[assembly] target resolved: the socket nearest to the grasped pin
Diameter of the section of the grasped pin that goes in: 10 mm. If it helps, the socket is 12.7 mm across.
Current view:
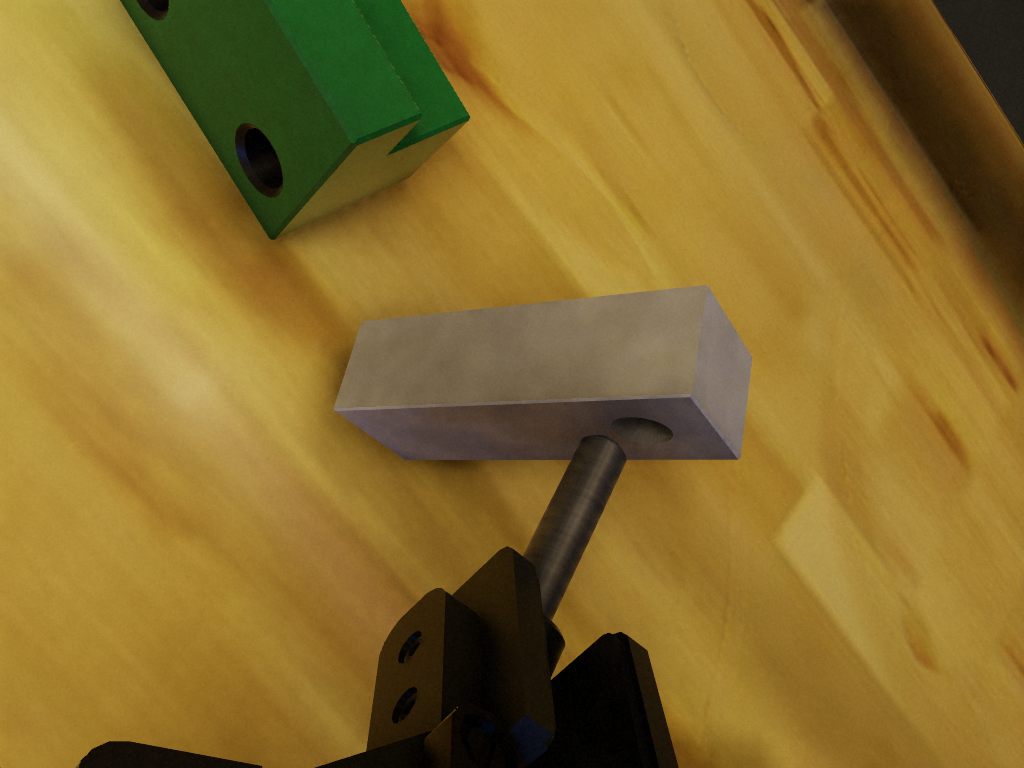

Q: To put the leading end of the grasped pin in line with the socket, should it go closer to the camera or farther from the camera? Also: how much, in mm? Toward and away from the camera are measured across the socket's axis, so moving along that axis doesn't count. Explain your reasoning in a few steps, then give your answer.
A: Leading end at [606, 445], socket at [641, 430]
Gap along the axis ≈ 4.9 mm
Pushed straight in, it lands at [610, 423]
Its miss has a component of 1.4 px closer to the camera
Scale that way ≈ 1.93 px/mm
Offset = 1.4 / 1.93 = 0.7 mm
So: 0.7 mm farther
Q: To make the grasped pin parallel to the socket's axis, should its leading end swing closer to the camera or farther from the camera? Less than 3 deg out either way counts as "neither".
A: Closer
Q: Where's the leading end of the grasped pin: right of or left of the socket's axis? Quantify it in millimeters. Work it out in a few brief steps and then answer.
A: Leading end at [606, 445], socket at [641, 430]
Gap along the axis ≈ 4.9 mm
Pushed straight in, it lands at [610, 423]
Its miss has a component of 32.1 px left
Scale that way ≈ 4.95 px/mm
Offset = 32.1 / 4.95 = 6.5 mm
So: 6.5 mm left
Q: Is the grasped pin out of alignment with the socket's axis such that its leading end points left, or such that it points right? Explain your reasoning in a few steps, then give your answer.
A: Leading end at [606, 445]
30 mm back along its center line: [544, 571]
If it were straight, that would be at [579, 591]
The difference has a component of 36.5 px left
At about 5.37 px/mm, that's 36.5 / 5.37 = 6.8 mm
Its back end leans asin(6.8 / 30) = 13° that way, so its leading end points right
So: Right
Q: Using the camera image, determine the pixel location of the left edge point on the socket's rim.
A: [610, 425]
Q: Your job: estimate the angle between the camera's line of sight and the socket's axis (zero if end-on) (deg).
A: 67
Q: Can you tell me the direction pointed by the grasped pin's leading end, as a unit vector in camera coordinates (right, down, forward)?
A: [0.43, -0.74, 0.51]
